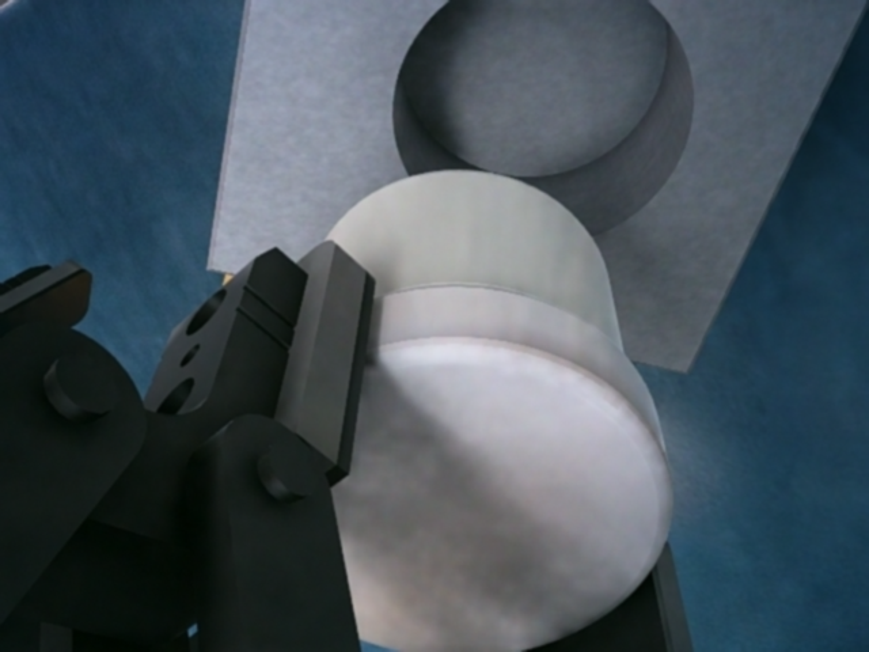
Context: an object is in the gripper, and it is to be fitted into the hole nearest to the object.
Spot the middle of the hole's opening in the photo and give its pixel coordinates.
(542, 117)
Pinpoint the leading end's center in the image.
(458, 298)
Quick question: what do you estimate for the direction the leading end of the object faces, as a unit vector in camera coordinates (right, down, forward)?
[0.03, -0.57, 0.82]
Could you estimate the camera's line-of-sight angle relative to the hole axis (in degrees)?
23.9°
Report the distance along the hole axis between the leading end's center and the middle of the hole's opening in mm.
34 mm
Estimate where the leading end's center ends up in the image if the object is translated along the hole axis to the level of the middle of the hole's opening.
(459, 197)
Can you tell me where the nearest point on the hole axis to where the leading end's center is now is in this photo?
(555, 210)
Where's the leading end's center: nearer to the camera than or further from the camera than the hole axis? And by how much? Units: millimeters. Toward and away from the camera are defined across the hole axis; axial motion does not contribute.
Further, 15 mm
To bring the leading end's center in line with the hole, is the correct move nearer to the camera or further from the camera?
Nearer
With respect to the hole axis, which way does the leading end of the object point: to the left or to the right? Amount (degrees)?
Right, 0.3°
